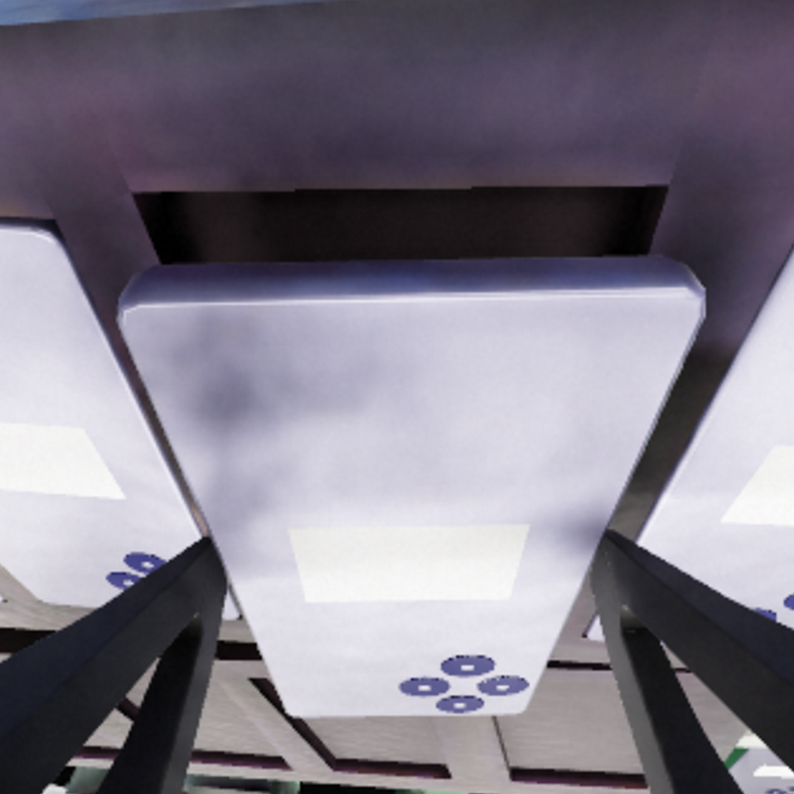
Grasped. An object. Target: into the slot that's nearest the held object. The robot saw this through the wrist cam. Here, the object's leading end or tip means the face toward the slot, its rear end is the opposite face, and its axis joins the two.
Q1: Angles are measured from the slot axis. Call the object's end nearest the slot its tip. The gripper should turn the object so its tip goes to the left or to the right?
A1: So the tip goes to the right.

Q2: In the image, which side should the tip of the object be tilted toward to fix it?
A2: Right

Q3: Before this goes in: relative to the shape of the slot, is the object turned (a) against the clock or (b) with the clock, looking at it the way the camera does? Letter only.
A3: b

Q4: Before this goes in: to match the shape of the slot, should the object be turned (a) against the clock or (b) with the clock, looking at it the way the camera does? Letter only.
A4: a

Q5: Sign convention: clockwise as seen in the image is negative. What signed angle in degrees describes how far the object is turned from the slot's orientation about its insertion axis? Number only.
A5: -2

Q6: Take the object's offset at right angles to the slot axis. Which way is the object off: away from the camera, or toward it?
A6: away

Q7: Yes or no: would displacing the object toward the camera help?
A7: Yes

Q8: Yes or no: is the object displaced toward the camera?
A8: No

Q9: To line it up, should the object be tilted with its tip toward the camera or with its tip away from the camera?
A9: Tilt it 3° with its tip toward the camera.

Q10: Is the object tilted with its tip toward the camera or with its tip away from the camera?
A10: It's tilted 3° with its tip away from the camera.

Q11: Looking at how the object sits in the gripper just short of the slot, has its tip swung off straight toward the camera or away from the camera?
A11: Its tip has swung 3° away from the camera.
